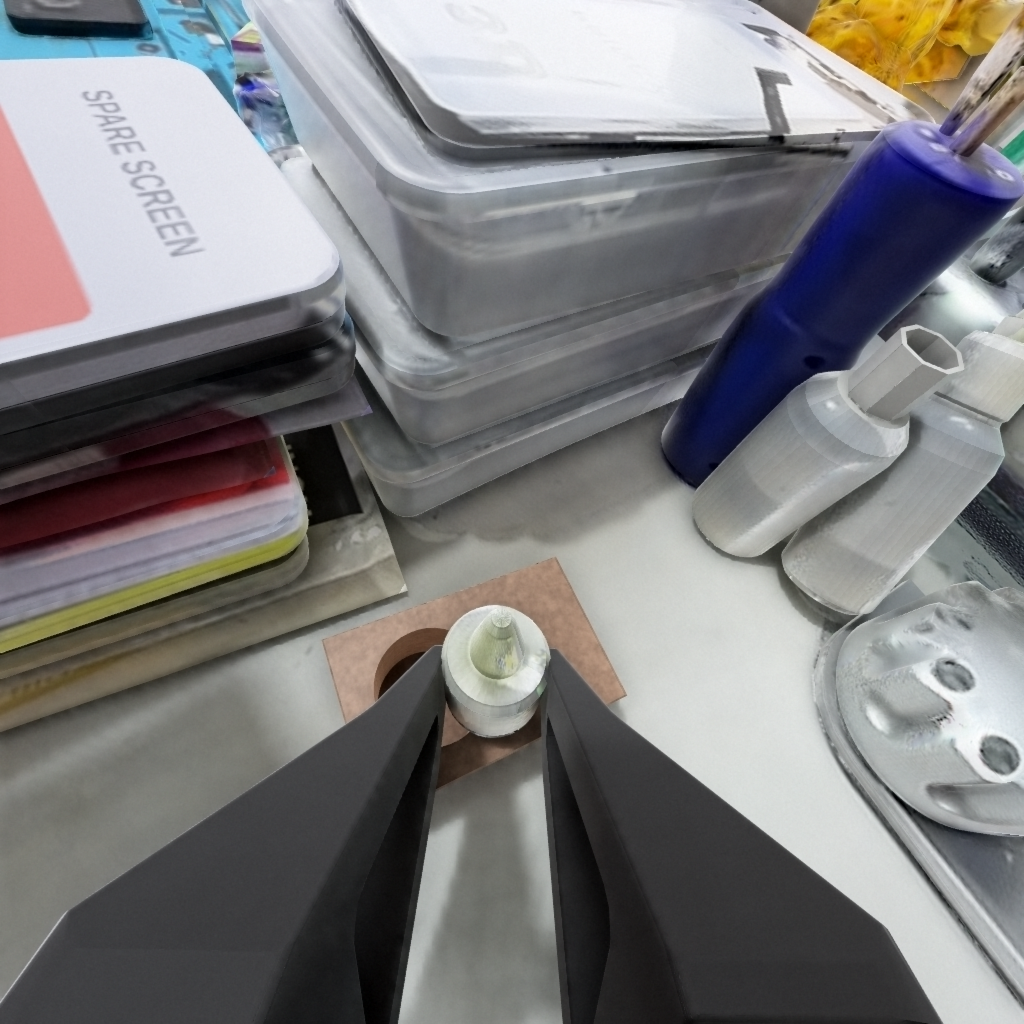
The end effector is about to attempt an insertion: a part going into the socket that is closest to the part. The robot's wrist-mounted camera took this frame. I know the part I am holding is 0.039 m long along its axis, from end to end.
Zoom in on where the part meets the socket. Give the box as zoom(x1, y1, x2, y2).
zoom(240, 500, 650, 910)
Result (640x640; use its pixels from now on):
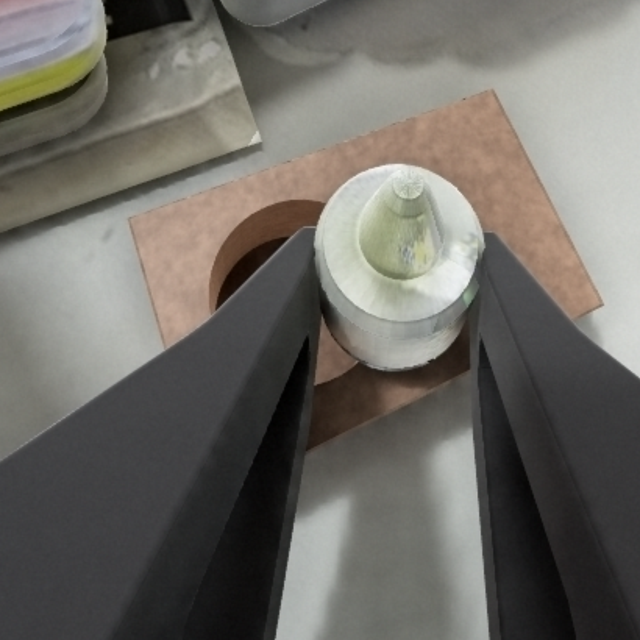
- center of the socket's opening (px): [300, 288]
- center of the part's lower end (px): [393, 291]
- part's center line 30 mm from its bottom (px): [399, 212]
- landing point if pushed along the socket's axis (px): [386, 300]
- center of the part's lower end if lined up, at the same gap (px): [302, 278]

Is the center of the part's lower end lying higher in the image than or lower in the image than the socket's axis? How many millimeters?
lower, 1.3 mm

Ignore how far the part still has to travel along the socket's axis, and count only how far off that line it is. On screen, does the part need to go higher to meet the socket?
Yes

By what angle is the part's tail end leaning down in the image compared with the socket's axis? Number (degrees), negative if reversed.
-6
